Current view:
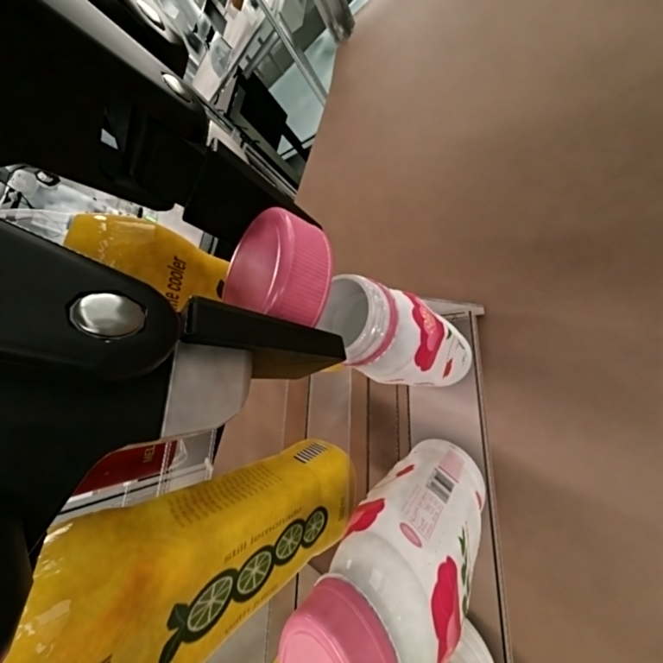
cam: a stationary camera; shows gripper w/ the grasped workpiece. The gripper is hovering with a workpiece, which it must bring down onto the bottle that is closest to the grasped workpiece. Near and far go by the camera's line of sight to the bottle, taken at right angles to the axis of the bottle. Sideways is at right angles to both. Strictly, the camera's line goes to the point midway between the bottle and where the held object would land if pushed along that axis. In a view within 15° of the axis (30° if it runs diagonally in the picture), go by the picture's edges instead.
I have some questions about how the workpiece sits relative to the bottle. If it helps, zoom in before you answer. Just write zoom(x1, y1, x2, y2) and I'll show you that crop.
zoom(200, 220, 440, 460)
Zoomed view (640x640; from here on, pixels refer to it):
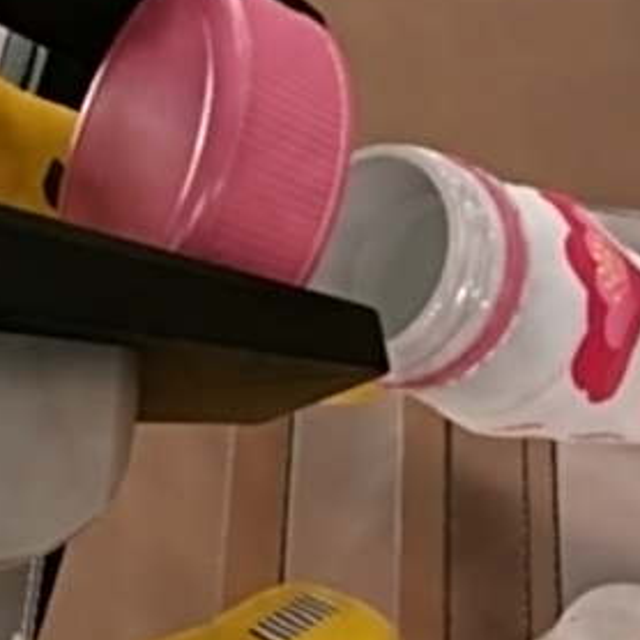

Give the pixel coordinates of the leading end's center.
[225, 190]

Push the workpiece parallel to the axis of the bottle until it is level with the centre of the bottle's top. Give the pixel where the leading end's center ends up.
[361, 247]

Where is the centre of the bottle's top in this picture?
[359, 250]

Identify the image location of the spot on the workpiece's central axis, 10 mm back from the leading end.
[142, 159]

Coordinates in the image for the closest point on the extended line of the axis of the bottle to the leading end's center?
[222, 194]

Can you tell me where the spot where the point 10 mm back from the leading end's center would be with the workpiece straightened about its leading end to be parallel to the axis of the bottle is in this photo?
[146, 157]

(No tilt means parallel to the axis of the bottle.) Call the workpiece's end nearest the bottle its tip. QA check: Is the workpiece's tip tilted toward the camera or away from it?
The tip is tilted 5° toward the camera.

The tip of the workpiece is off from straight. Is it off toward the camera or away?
toward

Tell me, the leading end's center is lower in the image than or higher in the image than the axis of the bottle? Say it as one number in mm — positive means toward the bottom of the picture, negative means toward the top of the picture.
-1

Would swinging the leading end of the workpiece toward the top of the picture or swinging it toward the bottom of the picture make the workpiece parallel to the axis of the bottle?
down

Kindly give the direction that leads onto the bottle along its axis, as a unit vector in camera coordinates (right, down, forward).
[0.62, 0.18, 0.77]

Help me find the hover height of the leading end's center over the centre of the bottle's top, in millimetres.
26 mm

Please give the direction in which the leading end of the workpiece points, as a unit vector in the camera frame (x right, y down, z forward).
[0.69, 0.18, 0.70]
